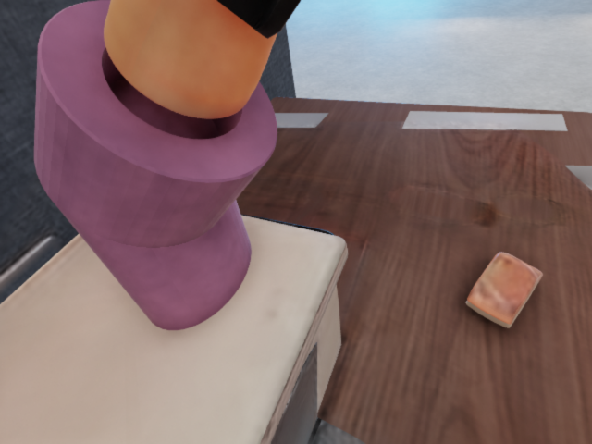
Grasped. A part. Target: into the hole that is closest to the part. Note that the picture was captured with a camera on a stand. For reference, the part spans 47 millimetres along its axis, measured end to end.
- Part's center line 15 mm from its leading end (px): [205, 13]
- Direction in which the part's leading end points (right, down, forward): [-0.55, 0.46, 0.69]
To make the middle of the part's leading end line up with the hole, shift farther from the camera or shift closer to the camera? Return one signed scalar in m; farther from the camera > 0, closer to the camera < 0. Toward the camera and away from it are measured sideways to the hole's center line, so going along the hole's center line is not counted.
0.0021
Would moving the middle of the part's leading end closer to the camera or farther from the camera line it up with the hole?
Farther
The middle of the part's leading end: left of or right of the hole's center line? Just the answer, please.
Left
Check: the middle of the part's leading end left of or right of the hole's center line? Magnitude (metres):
Left, 0.0009 m
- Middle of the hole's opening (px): [179, 84]
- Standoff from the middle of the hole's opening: 0.0078 m
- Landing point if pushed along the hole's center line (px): [174, 87]
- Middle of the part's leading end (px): [183, 65]
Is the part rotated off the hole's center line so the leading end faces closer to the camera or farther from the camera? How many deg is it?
0 degrees
